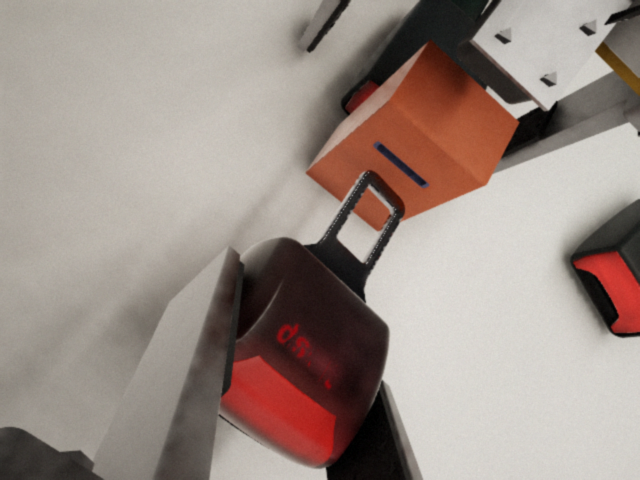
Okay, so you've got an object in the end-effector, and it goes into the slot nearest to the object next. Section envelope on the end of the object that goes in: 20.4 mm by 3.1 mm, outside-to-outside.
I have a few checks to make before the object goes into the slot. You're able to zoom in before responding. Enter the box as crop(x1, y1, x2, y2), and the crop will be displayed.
crop(200, 90, 560, 450)
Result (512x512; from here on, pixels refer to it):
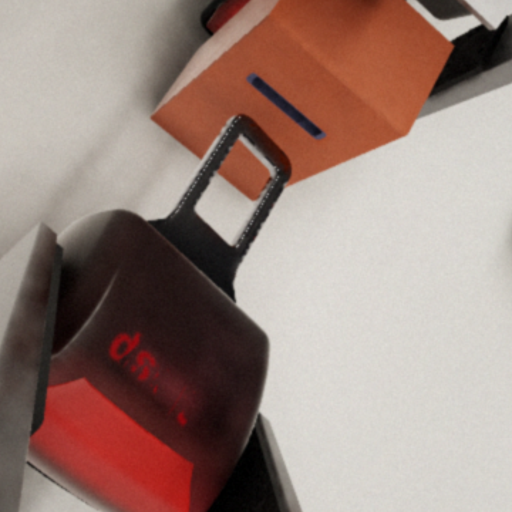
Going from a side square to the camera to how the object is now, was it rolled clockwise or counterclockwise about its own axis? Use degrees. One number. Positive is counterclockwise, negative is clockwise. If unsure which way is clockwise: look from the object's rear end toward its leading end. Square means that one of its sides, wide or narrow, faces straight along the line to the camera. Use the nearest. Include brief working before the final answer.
Across its leading end, its midline runs from [240, 110] to [291, 164]
Square to the camera, that would run from [232, 117] to [300, 158]
So it's rolled about 26° clockwise
=> -26
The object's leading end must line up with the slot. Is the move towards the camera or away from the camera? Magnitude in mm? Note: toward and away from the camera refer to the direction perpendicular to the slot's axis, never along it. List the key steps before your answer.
Leading end at [266, 137], slot at [286, 107]
Gap along the axis ≈ 12.5 mm
Pushed straight in, it lands at [290, 99]
Its miss has a component of 9.0 px towards the camera
Scale that way ≈ 2.37 px/mm
Offset = 9.0 / 2.37 = 3.8 mm
=> 3.8 mm away
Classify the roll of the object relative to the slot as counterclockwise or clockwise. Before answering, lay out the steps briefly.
Across its leading end, its midline runs from [240, 110] to [291, 164]
Matched to the slot, that would run from [237, 112] to [295, 162]
So it's rolled about 9° clockwise
=> clockwise
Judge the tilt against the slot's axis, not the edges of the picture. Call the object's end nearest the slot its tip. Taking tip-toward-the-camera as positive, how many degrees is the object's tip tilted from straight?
-4 degrees
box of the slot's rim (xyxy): [249, 76, 323, 137]
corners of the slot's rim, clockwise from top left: [249, 82], [257, 76], [323, 132], [313, 137]
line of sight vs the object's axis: 55°
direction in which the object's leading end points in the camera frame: [0.49, -0.75, 0.45]
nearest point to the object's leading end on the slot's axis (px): [262, 145]
